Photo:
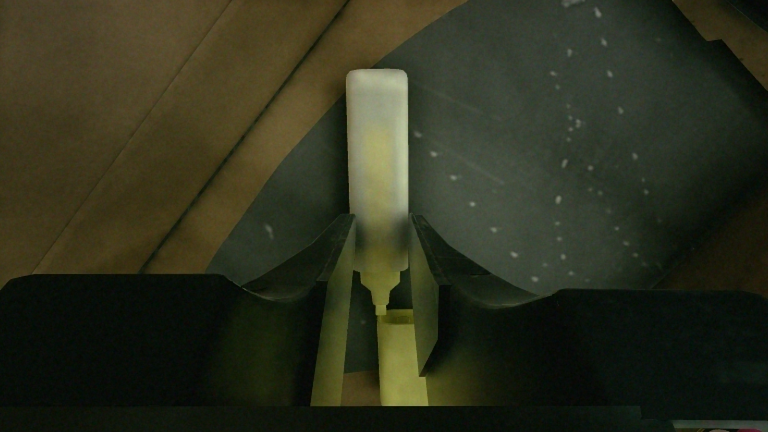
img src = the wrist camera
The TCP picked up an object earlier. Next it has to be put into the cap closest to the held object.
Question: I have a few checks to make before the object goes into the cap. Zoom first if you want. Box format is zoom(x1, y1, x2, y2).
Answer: zoom(280, 230, 440, 390)
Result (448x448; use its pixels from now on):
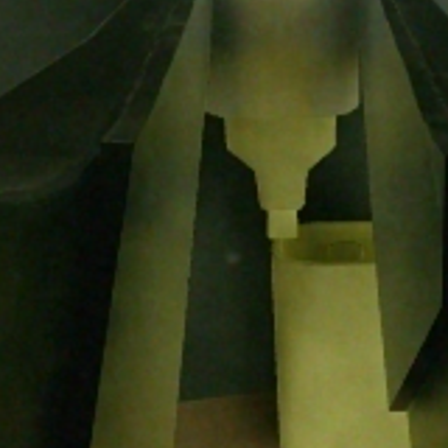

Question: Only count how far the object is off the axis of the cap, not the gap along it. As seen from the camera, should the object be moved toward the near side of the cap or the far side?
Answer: far

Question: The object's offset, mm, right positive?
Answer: -10.0 mm

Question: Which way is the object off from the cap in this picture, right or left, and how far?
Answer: Left, 10.0 mm

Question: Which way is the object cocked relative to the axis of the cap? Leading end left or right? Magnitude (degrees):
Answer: left, 1°

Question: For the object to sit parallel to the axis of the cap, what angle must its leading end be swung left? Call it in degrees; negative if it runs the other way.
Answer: -1

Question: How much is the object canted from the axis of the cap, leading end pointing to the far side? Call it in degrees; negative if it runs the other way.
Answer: 4
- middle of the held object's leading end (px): (282, 236)
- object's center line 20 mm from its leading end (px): (280, 117)
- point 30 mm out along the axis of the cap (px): (341, 58)
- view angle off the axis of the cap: 65°
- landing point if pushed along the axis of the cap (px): (283, 250)
